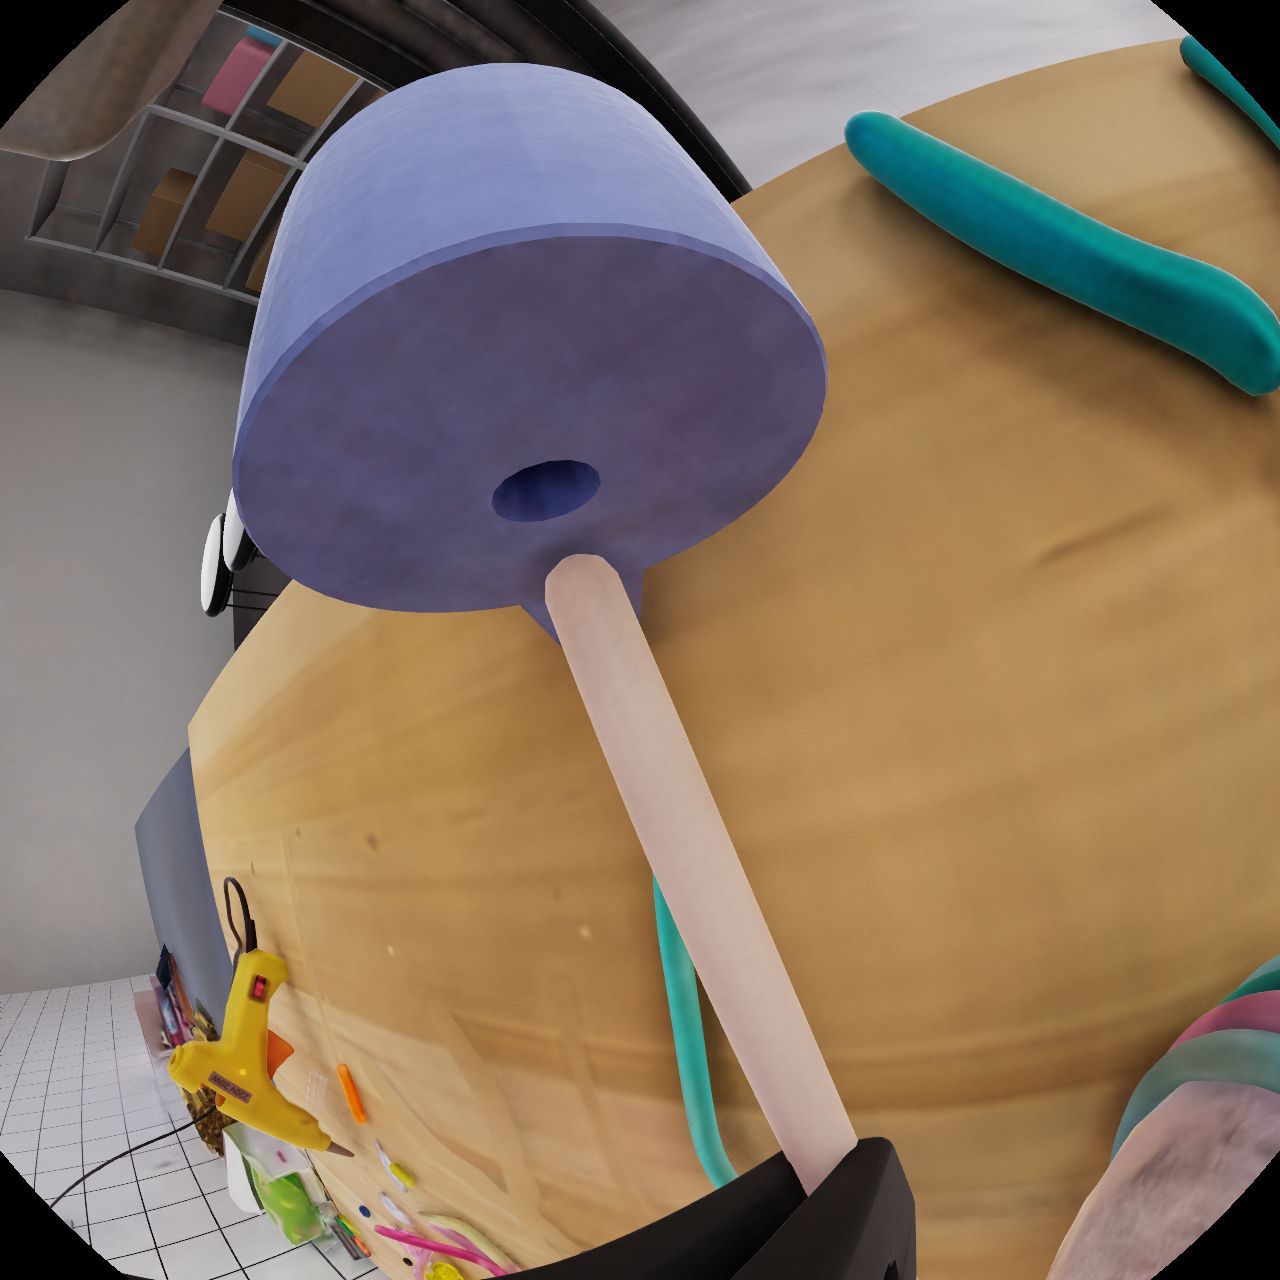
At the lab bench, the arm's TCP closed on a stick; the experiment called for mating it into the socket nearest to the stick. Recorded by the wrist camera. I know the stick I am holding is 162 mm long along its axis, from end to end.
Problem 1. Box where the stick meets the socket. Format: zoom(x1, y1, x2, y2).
zoom(250, 350, 760, 860)
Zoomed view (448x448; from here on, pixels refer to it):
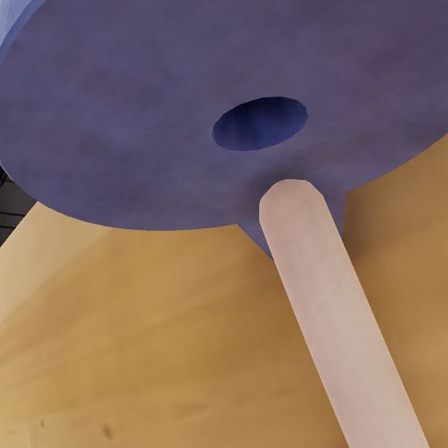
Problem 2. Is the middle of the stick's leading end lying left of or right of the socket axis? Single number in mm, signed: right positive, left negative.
0.6
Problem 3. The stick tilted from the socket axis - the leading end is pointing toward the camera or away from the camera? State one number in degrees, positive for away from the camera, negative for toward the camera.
0
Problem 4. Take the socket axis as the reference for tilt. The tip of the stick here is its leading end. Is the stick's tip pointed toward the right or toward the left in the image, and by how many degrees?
Toward the left, 7°
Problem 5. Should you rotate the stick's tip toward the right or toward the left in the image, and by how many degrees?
Toward the right, 7°
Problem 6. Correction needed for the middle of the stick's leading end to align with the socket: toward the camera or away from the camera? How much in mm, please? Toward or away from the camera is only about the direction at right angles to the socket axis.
Toward, 9.2 mm
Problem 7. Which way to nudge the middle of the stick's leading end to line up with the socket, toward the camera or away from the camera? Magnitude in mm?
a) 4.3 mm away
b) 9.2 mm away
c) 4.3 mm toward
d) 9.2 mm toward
d
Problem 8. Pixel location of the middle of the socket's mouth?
(260, 125)
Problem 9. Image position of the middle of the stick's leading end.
(281, 185)
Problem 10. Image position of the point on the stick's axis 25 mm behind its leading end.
(368, 393)
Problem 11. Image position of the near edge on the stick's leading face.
(278, 174)
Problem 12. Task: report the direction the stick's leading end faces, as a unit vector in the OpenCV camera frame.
[-0.39, -0.89, 0.23]
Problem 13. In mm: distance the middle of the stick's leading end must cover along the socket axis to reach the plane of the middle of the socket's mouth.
2.9 mm
